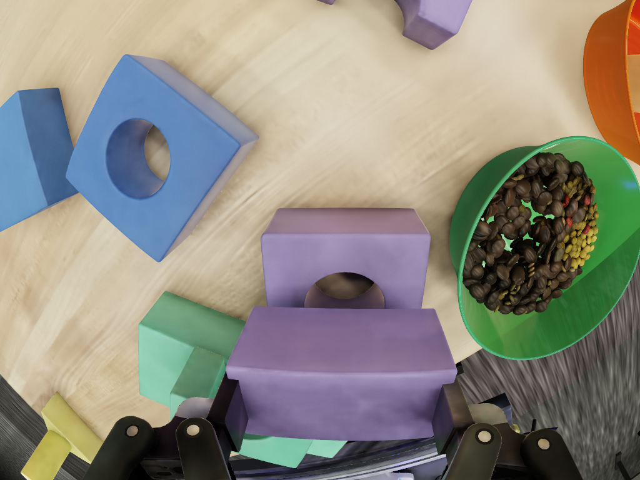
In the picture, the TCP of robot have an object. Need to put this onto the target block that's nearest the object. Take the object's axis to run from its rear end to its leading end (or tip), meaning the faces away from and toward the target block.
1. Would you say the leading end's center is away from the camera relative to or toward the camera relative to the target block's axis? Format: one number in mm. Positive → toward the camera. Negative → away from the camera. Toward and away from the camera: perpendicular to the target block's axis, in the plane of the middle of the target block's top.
-5.4
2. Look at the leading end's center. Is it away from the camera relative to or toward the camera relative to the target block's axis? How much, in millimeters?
Away, 5.4 mm
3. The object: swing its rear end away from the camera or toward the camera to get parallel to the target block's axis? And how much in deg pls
0 deg
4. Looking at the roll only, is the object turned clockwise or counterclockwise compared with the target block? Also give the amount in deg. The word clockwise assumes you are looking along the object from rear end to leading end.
0 deg
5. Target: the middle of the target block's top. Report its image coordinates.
(344, 308)
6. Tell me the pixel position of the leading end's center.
(343, 343)
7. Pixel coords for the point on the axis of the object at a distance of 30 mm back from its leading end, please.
(341, 394)
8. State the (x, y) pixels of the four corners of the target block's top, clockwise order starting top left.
(258, 233), (432, 234), (412, 364), (273, 363)
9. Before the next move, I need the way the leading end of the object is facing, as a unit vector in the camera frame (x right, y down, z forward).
[0.07, -0.38, 0.92]
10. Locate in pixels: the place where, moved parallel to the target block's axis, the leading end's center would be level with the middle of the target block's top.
(343, 317)
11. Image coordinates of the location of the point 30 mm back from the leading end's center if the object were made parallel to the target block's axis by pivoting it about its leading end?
(342, 394)
